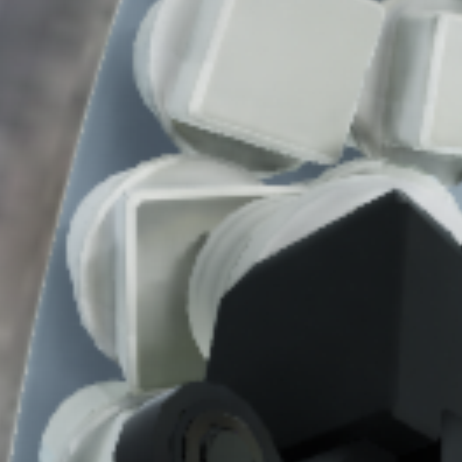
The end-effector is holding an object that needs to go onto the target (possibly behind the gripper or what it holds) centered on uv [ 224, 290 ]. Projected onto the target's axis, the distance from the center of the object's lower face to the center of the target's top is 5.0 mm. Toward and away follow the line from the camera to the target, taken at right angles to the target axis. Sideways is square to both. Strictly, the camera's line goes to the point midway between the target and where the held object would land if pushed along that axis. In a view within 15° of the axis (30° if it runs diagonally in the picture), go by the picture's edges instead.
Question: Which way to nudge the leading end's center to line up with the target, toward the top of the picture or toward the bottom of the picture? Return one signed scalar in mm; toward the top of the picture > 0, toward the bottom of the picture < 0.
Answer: -2.0
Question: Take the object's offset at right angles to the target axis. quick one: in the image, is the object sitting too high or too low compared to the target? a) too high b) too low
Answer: a
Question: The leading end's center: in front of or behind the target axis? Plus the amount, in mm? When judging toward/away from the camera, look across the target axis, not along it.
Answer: behind, 2.5 mm
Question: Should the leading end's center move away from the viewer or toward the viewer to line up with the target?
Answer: toward
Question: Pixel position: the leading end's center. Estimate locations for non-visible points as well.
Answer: x=273, y=291
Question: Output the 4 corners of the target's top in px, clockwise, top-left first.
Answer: x=128, y=192, x=316, y=184, x=310, y=374, x=131, y=401
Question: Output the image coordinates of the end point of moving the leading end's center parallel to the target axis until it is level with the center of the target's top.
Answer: x=251, y=281
